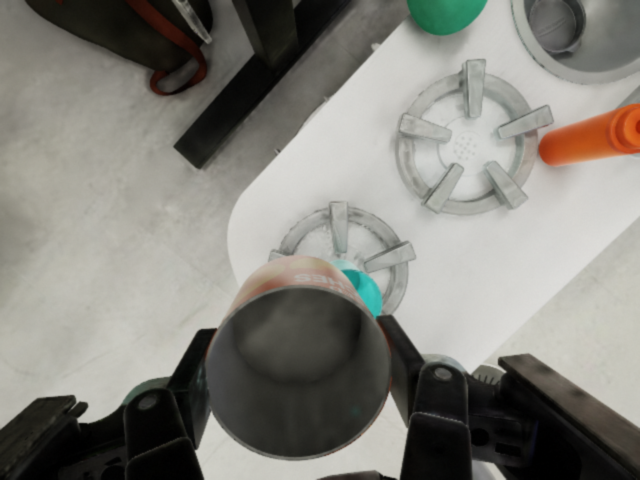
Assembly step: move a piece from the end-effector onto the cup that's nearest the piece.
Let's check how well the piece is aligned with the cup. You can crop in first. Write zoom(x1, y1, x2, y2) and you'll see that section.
zoom(180, 200, 430, 450)
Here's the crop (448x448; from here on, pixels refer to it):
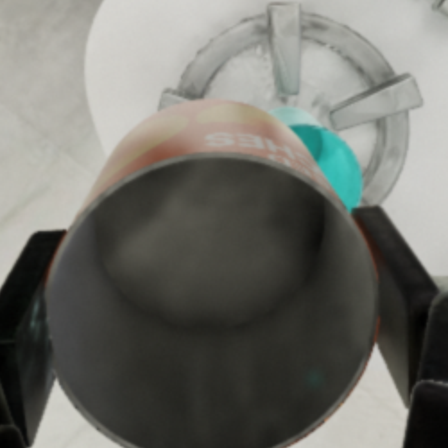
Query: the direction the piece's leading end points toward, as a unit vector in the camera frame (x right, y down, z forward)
[-0.08, -0.14, 0.99]
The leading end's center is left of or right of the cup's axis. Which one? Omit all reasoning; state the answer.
Left
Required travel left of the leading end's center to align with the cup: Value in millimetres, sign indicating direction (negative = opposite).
-30.4
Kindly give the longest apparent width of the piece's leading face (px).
228 px
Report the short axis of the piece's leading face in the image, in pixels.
216 px
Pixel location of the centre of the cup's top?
[301, 185]
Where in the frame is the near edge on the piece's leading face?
[196, 98]
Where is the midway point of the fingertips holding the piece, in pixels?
[209, 243]
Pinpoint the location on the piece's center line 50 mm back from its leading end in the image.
[214, 301]
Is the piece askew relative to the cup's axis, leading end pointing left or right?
Left
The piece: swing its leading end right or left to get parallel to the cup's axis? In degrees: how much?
Right, 3°
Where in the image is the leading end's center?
[211, 209]
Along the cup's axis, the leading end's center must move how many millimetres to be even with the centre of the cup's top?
59.1 mm
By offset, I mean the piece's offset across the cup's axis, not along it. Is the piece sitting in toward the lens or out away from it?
in
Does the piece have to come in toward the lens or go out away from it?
out
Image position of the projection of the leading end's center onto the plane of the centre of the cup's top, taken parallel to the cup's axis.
[218, 155]
